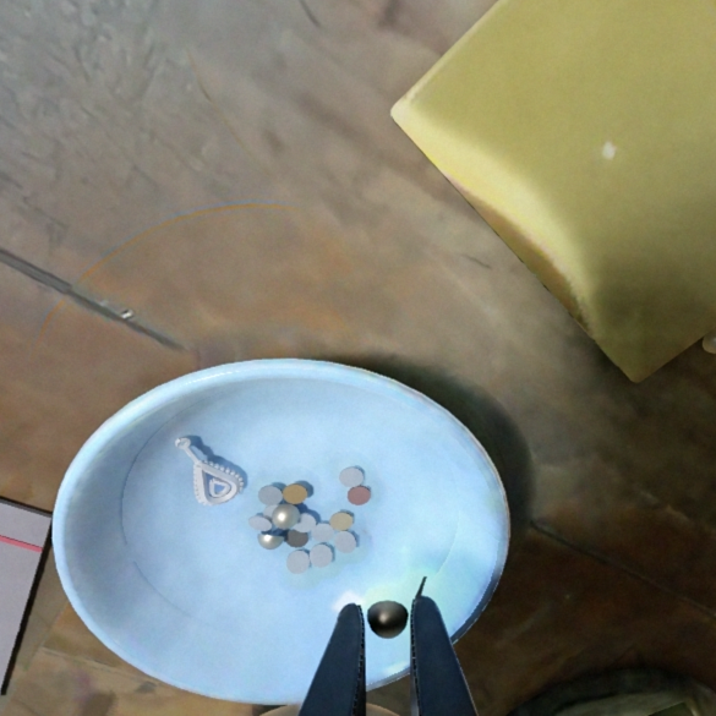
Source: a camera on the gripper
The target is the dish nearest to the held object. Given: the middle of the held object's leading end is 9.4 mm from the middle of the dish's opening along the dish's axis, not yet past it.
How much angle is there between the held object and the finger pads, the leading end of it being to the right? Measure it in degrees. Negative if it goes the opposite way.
-1
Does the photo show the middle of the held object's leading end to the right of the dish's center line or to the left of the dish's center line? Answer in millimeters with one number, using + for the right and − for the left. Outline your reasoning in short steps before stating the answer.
Leading end at [387, 614], dish at [292, 564]
Gap along the axis ≈ 9.4 mm
Pushed straight in, it lands at [383, 572]
Its miss has a component of 92.1 px to the right
Scale that way ≈ 4.85 px/mm
Offset = 92.1 / 4.85 = 19.0 mm
=> 19.0
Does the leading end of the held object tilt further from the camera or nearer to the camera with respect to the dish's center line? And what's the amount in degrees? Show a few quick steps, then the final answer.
If it were straight, the held object would be seen about 54° from end-on
It's seen about 55° from end-on
Its back end leans 55 - 54 = 1° further from the camera, so its leading end points nearer to the camera
=> Nearer, 1°
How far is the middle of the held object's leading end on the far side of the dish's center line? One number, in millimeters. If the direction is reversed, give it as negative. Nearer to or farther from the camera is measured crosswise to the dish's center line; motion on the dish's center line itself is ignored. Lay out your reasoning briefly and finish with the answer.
Leading end at [387, 614], dish at [292, 564]
Gap along the axis ≈ 9.4 mm
Pushed straight in, it lands at [383, 572]
Its miss has a component of 11.2 px further from the camera
Scale that way ≈ 3.57 px/mm
Offset = 11.2 / 3.57 = 3.1 mm
=> 3.1
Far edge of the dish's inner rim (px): [296, 698]
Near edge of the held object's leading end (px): [388, 599]
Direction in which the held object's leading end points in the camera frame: [0.01, -0.40, 0.92]
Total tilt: 6°
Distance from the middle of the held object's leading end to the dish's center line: 19.2 mm
